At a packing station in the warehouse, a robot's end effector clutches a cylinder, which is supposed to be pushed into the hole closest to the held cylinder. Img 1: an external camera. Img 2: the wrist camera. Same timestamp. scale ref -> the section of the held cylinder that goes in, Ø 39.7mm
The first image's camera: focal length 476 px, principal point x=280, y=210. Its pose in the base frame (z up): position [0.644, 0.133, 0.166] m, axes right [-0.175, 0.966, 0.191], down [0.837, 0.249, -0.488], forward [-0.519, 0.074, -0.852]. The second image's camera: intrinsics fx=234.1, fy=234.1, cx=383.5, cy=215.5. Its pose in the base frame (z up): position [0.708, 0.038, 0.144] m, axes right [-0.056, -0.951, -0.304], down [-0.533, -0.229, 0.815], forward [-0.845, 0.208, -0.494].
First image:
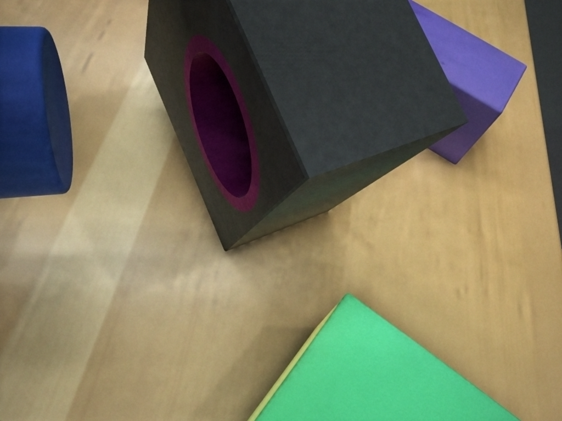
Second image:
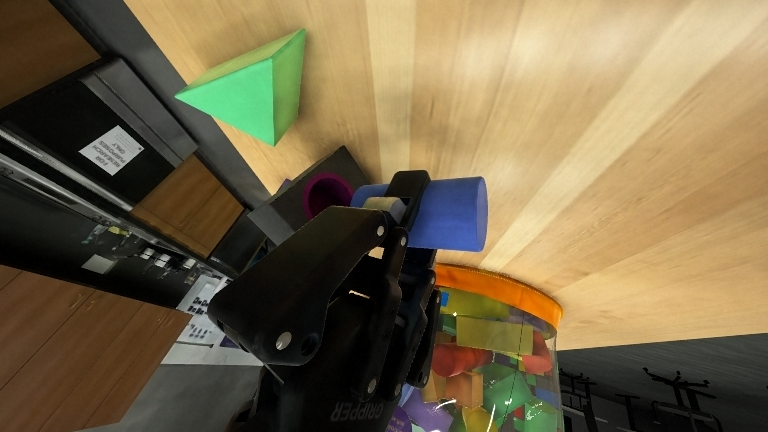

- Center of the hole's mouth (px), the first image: x=218, y=128
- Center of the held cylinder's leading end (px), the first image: x=60, y=113
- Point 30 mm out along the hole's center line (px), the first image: x=116, y=156
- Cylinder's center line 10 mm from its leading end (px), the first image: x=14, y=114
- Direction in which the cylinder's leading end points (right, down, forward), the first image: [0.96, -0.09, 0.27]
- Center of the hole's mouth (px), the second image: x=332, y=203
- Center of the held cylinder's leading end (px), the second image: x=366, y=214
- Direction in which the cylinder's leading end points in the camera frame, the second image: [-0.85, -0.02, 0.52]
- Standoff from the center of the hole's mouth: 39.8 mm
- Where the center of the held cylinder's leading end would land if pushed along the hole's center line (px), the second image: x=333, y=222
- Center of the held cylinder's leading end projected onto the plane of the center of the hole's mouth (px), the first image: x=209, y=77
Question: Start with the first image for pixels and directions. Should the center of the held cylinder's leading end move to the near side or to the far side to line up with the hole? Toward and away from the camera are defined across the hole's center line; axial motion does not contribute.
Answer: Far side
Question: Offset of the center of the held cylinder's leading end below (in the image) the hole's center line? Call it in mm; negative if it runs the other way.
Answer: -14.1
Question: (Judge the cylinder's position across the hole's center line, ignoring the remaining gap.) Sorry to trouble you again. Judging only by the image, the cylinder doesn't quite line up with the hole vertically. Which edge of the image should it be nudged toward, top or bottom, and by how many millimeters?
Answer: Bottom, 14.1 mm
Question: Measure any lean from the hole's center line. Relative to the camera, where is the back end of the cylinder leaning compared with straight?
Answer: Away from the camera
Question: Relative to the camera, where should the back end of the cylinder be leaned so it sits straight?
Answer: Toward the camera
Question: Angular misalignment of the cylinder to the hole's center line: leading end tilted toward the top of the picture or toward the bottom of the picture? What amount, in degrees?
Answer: Down, 13°
